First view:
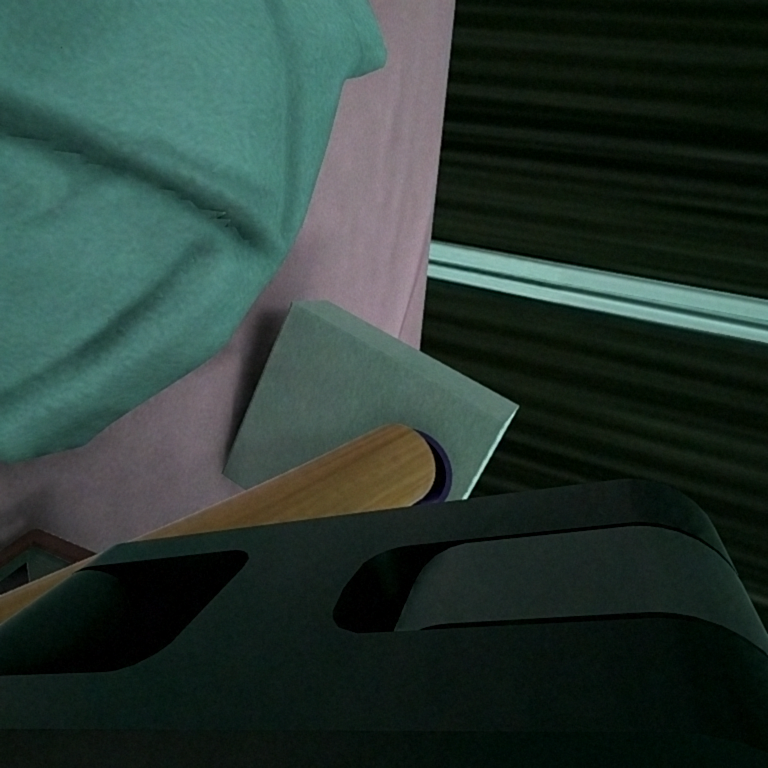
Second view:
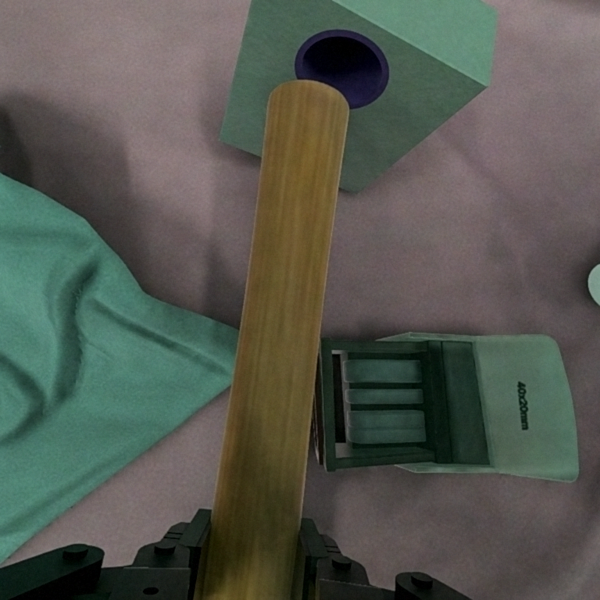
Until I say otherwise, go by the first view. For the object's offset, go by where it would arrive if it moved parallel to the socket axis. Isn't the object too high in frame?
Yes
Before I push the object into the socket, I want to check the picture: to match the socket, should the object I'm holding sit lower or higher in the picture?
lower
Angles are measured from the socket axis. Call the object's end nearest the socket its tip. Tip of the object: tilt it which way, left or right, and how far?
11° to the left
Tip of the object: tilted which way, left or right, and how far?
11° to the right
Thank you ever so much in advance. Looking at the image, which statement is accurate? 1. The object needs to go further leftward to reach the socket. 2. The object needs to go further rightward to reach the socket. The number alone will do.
1
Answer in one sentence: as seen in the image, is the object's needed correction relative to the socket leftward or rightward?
Its needed correction is leftward.
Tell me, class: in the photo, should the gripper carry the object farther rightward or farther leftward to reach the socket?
It should carry it farther leftward.
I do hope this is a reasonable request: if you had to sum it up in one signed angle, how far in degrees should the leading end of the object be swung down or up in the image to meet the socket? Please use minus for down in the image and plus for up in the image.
-3°
